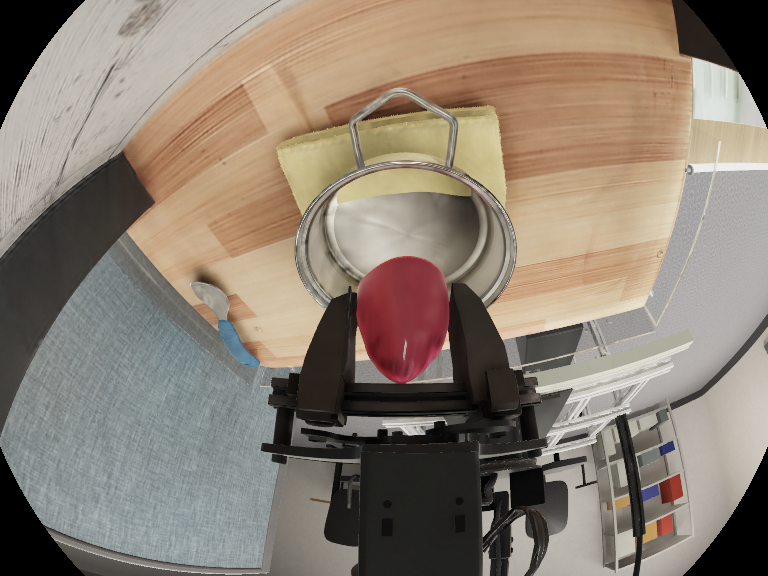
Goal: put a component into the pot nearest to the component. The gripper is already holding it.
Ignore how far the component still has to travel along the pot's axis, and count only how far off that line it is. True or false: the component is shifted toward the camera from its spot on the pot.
False

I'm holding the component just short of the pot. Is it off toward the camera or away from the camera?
It's off away from the camera.

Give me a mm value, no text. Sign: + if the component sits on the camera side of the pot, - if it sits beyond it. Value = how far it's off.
-7.5

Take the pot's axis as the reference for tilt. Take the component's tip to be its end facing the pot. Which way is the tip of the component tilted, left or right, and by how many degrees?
Left, 3 degrees

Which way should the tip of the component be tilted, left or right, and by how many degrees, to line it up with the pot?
Right, 3 degrees

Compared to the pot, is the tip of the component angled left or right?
Left.

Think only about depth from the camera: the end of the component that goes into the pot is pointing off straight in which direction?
Toward the camera

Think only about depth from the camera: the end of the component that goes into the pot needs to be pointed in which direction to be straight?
Away from the camera
